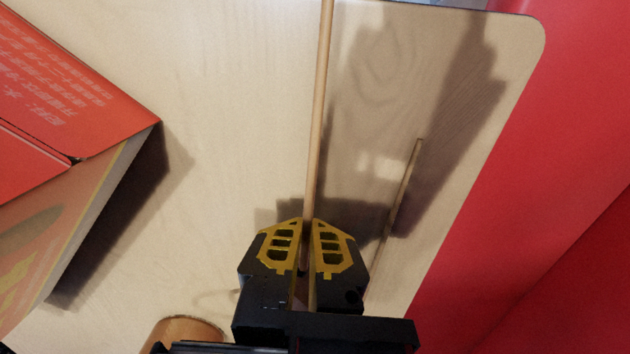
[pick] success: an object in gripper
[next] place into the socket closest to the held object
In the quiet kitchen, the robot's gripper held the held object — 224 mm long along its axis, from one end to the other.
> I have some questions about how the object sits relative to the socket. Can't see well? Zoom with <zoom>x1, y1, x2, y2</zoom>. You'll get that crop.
<zoom>250, 220, 350, 320</zoom>
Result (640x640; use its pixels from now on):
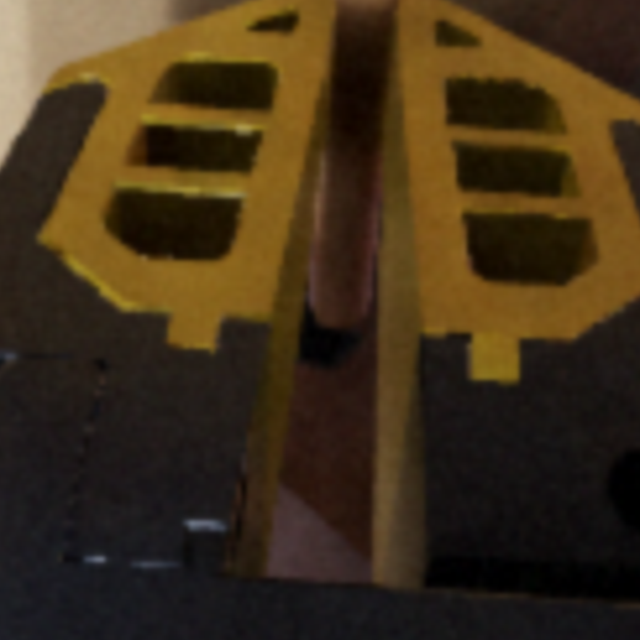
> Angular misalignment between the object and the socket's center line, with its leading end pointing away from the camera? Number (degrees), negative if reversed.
0
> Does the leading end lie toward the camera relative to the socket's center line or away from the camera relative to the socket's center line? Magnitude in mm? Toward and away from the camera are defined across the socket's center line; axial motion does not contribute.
Toward, 3.0 mm
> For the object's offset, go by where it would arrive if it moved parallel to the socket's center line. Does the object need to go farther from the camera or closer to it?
Farther from the camera, by 3.0 mm.
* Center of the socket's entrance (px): (319, 332)
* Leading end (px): (338, 304)
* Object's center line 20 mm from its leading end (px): (348, 196)
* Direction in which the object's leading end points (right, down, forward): [-0.09, 0.85, 0.52]
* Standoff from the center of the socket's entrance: 10.1 mm
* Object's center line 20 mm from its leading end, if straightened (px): (351, 197)
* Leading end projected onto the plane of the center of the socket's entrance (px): (332, 354)
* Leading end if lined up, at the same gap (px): (324, 283)
